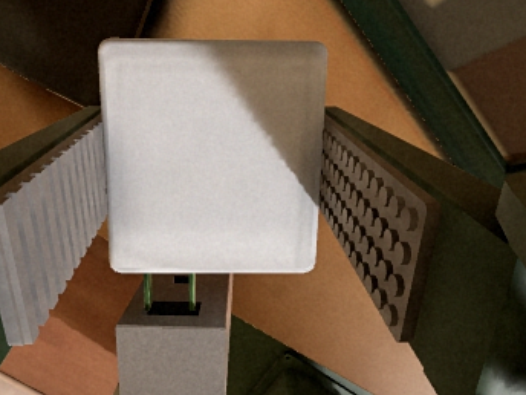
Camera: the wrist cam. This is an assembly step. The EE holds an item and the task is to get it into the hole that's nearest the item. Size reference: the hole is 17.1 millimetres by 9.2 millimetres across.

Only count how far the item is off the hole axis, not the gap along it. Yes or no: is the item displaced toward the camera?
Yes
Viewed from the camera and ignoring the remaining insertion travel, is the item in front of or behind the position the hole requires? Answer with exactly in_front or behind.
in_front
